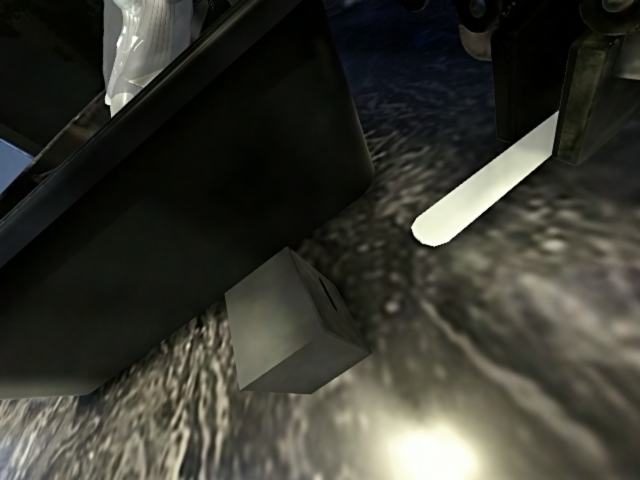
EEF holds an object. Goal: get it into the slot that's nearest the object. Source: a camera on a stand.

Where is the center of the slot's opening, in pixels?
x=327, y=293
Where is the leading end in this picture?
x=418, y=240
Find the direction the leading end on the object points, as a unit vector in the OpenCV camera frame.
[-0.76, 0.65, 0.03]
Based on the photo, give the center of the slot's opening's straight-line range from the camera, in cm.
8.1 cm
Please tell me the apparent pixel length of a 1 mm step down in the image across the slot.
3.2
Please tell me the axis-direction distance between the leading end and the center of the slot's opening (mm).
33
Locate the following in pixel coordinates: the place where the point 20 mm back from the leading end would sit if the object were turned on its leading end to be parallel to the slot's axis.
x=474, y=200
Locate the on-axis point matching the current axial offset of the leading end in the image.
x=412, y=231
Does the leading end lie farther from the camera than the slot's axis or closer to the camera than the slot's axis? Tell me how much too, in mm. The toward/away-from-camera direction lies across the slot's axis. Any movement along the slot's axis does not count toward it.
1 mm farther
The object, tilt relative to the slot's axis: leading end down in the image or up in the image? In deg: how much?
4° down
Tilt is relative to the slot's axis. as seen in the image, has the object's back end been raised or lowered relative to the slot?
it's been raised.
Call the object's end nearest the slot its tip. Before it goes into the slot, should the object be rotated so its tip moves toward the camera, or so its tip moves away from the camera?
It should be rotated so its tip moves away from the camera.
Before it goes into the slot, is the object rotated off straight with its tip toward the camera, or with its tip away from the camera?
It's rotated with its tip toward the camera.
